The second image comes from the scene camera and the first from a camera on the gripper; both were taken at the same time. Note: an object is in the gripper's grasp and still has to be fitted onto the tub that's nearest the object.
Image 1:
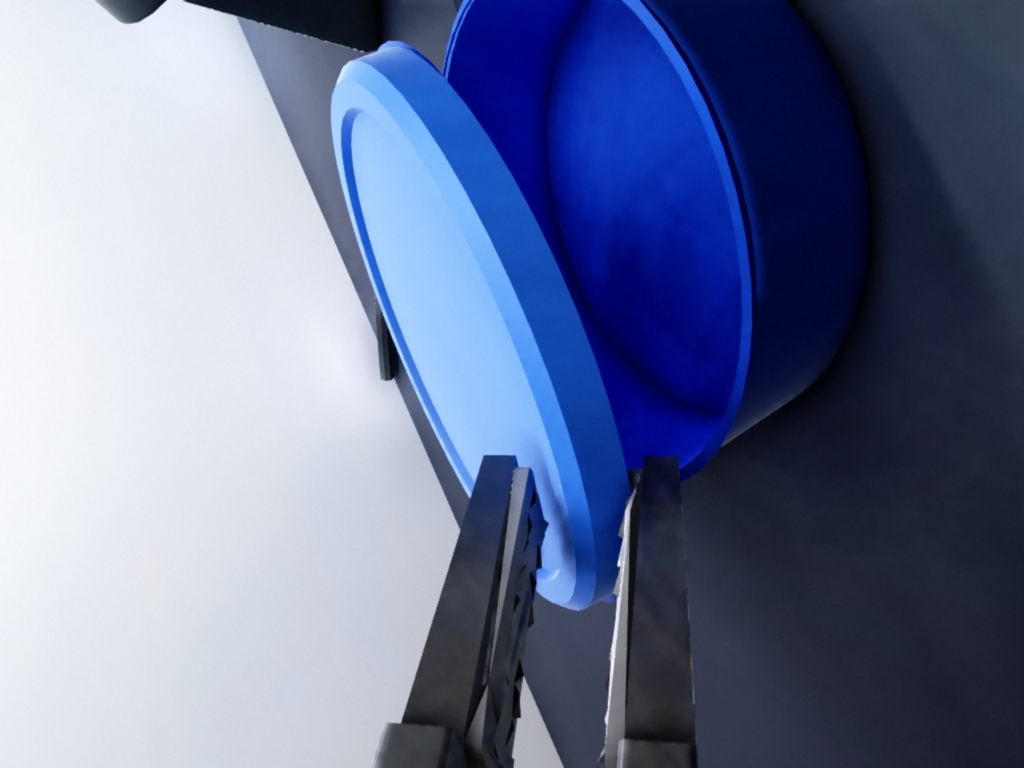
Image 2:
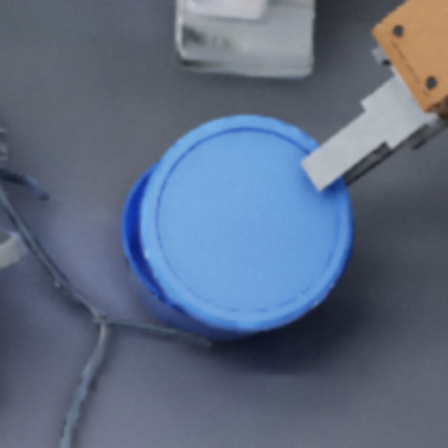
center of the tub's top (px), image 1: (564, 231)
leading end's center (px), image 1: (488, 333)
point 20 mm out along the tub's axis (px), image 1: (459, 262)
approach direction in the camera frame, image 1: [0.86, -0.32, 0.41]
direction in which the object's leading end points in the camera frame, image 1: [0.89, -0.38, 0.23]
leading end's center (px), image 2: (246, 225)
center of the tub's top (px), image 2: (220, 228)
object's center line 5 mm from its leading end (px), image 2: (246, 222)
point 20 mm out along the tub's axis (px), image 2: (223, 205)
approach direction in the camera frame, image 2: [-0.11, 0.49, 0.86]
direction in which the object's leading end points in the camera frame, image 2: [-0.12, 0.32, 0.94]
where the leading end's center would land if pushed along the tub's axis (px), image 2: (242, 245)
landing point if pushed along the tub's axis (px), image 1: (573, 304)

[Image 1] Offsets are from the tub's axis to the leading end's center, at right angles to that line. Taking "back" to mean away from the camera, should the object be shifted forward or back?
forward

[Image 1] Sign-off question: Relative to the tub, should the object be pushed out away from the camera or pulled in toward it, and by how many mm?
In toward the camera, 4.5 mm

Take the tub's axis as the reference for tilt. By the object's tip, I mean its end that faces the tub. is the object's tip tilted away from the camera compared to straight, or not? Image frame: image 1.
no

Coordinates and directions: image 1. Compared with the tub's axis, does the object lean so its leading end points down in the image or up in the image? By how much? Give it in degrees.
up, 4°

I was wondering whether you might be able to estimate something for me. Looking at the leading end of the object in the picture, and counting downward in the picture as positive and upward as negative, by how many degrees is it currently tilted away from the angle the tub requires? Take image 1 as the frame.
-4°

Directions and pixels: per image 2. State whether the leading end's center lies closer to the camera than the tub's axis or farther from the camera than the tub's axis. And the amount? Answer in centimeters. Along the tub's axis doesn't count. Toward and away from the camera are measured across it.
closer, 0.68 cm

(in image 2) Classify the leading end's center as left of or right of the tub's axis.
right

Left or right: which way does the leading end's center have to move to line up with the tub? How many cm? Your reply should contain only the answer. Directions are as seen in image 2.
left, 1.11 cm
